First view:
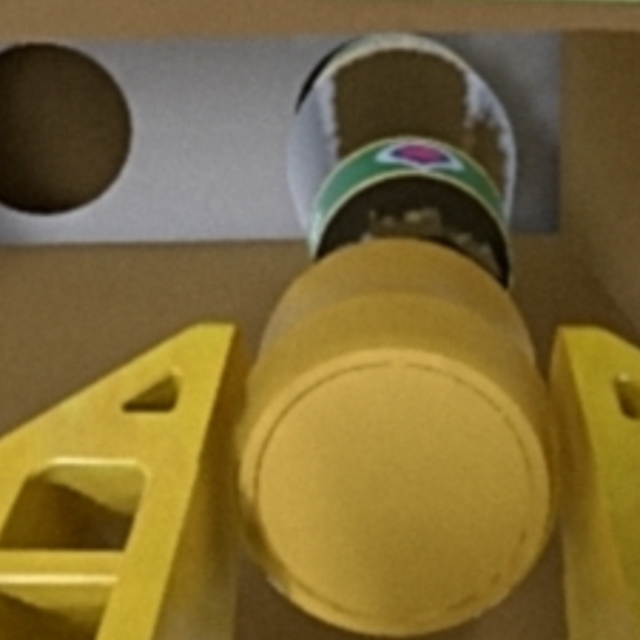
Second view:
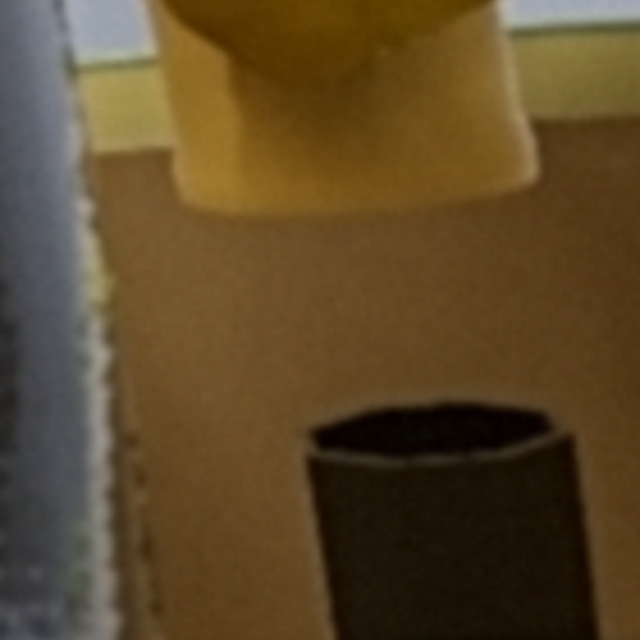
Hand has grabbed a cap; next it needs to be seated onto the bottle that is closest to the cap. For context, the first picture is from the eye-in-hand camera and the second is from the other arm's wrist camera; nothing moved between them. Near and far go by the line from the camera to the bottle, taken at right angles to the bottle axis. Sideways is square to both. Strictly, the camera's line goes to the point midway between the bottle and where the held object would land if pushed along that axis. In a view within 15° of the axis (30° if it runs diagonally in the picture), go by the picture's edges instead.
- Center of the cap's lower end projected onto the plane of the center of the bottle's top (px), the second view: (406, 439)
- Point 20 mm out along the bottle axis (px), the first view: (422, 373)
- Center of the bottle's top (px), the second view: (431, 430)
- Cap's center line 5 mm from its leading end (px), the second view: (348, 130)
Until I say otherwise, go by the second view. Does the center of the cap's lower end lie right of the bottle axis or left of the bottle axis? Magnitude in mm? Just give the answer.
Left, 2.6 mm
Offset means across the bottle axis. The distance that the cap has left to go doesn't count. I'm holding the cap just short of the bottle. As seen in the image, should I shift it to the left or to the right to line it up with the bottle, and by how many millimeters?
To the right, 2.6 mm
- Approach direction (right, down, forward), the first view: [0.01, -0.18, 0.98]
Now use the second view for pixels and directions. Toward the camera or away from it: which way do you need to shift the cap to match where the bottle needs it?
Away
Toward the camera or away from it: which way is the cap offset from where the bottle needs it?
Toward
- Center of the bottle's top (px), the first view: (417, 325)
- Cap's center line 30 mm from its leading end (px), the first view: (393, 477)
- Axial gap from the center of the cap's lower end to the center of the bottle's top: 25.0 mm
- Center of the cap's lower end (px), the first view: (396, 368)
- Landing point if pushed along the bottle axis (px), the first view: (394, 309)
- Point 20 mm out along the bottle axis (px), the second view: (395, 227)
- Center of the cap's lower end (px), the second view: (359, 182)
